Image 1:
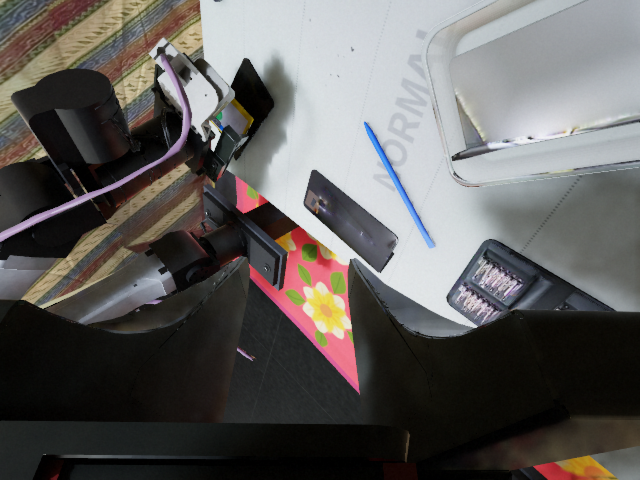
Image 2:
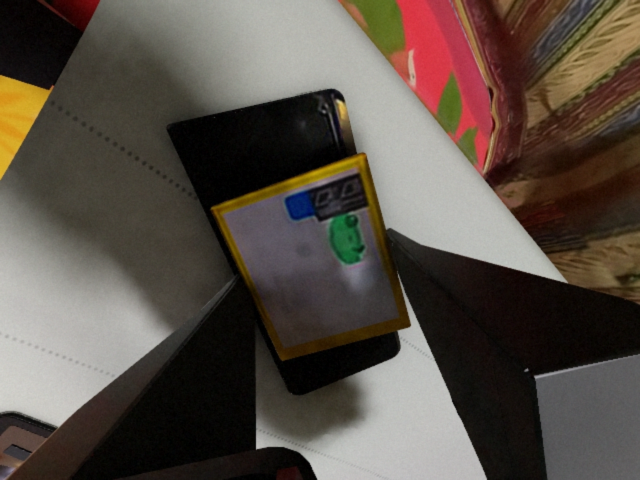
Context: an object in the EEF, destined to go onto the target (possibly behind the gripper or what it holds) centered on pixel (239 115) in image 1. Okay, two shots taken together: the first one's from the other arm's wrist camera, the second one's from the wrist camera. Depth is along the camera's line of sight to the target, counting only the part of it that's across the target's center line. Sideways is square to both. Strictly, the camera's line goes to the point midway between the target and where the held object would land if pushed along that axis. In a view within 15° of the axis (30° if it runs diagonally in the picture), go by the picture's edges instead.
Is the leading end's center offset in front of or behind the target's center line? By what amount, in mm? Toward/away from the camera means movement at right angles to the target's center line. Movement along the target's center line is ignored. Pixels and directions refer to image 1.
behind, 5.5 mm

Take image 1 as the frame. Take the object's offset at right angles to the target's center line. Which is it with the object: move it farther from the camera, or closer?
Move it closer to the camera, 5.5 mm.

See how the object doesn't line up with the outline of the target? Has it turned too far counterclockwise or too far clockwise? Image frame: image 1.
counterclockwise

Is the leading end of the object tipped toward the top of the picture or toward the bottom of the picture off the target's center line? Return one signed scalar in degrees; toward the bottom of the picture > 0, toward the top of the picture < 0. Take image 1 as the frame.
-13

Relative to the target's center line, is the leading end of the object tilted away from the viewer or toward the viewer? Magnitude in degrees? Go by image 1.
away, 2 degrees

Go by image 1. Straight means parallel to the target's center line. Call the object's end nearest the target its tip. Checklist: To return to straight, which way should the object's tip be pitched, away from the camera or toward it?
The tip should be pitched 2° toward the camera.

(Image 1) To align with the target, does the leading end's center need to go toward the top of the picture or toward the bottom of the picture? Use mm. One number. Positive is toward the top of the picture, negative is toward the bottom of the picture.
0.4
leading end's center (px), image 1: (230, 117)
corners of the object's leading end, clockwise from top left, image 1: (219, 81), (254, 119), (239, 149), (209, 116)
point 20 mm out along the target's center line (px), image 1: (227, 118)
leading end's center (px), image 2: (317, 267)
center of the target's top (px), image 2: (311, 267)
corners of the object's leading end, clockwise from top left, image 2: (212, 204), (364, 151), (410, 322), (282, 355)
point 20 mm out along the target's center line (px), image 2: (320, 286)
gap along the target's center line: 12.6 mm
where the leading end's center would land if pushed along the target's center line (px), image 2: (312, 257)
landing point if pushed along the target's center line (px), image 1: (237, 115)

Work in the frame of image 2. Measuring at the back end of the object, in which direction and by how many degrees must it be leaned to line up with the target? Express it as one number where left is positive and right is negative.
-13°
